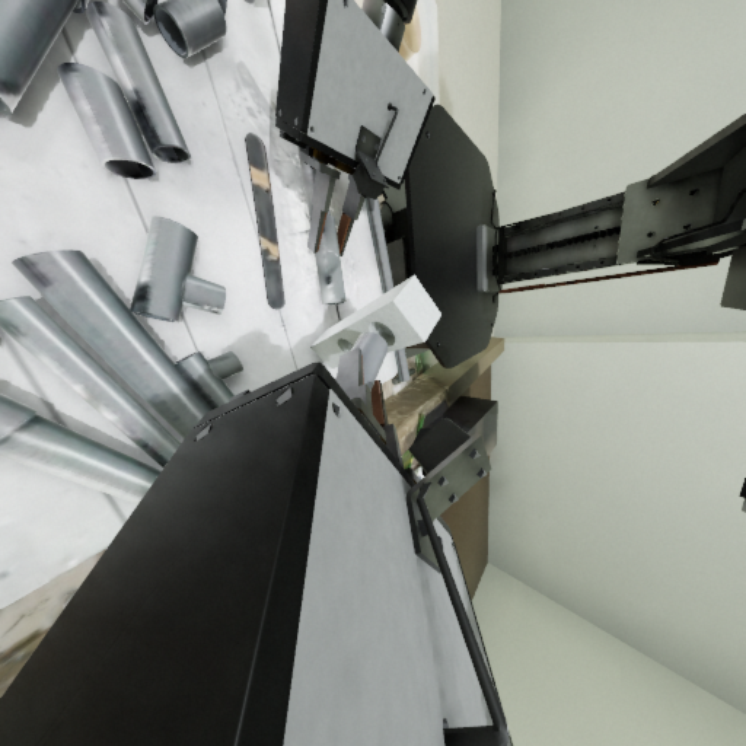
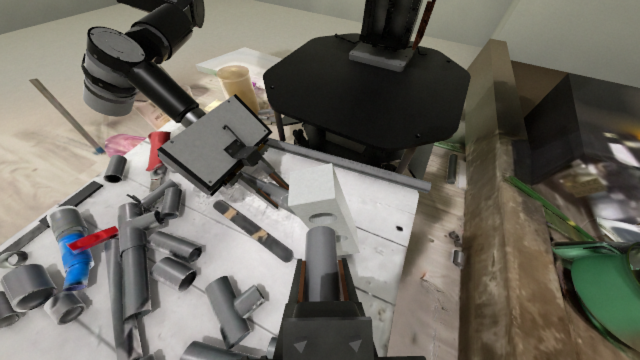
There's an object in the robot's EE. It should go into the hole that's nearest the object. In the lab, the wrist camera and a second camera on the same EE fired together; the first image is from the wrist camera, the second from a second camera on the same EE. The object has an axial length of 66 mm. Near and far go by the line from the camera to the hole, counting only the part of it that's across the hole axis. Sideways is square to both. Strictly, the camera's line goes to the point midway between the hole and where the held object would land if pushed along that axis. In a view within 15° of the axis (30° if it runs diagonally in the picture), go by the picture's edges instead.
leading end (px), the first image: (373, 344)
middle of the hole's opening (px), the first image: (381, 334)
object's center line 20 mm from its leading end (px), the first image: (365, 360)
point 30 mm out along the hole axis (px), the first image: (364, 356)
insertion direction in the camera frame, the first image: [0.51, -0.72, 0.47]
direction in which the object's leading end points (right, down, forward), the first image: [0.30, -0.71, 0.64]
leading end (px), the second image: (320, 234)
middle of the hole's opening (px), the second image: (322, 218)
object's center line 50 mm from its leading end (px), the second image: (322, 290)
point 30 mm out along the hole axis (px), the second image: (324, 248)
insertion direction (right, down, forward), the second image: [-0.04, -0.81, 0.58]
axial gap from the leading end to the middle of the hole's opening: 1.76 cm
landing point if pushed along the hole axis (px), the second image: (320, 217)
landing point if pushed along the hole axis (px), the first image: (383, 331)
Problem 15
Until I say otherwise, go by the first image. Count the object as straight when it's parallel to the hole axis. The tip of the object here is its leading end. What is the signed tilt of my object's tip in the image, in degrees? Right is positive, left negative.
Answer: -8.3°
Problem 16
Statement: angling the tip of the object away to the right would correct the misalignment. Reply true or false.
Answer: true
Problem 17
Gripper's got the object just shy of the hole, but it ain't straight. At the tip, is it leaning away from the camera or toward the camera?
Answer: Away
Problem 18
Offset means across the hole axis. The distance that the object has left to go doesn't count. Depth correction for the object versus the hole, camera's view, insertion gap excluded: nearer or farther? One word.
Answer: farther
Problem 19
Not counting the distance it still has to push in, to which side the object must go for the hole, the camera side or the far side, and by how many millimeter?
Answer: To the far side, 4.1 mm.
